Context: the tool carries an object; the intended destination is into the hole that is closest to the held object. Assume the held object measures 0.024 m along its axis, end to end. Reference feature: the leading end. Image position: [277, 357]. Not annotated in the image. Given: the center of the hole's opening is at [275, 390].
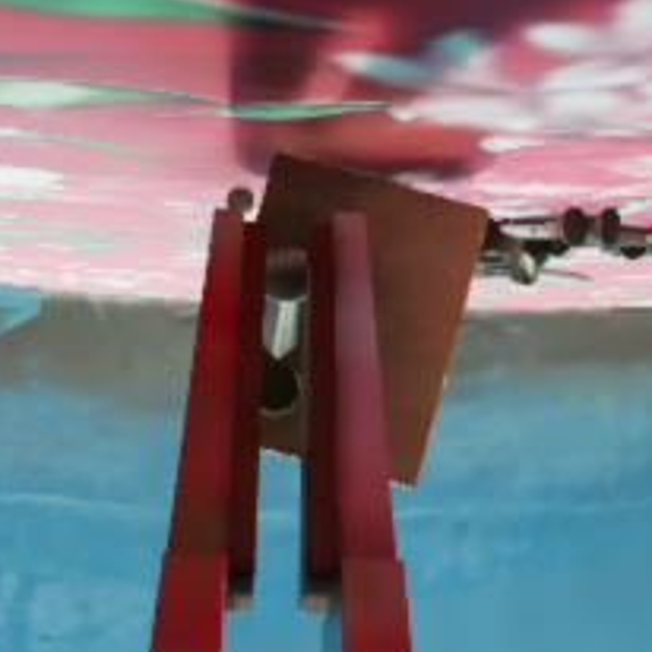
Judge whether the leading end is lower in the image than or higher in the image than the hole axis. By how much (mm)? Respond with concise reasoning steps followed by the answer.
Leading end at [277, 357], hole at [275, 390]
Gap along the axis ≈ 0.5 mm
Pushed straight in, it lands at [277, 357]
Its miss has a component of 33.0 px up in the image
Scale that way ≈ 6.82 px/mm
Offset = 33.0 / 6.82 = 4.8 mm
Answer: 4.8 mm higher
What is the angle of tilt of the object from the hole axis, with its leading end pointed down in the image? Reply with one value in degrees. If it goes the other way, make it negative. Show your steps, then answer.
Leading end at [277, 357]
20 mm back along its center line: [284, 289]
If it were straight, that would be at [278, 357]
The difference has a component of 68.7 px up in the image
At about 7.69 px/mm, that's 68.7 / 7.69 = 8.9 mm
Its rear end leans asin(8.9 / 20) = 26° that way, so its leading end points down in the image
Answer: 26
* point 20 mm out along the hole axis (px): [275, 395]
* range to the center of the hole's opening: 17.1 cm
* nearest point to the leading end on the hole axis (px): [275, 390]
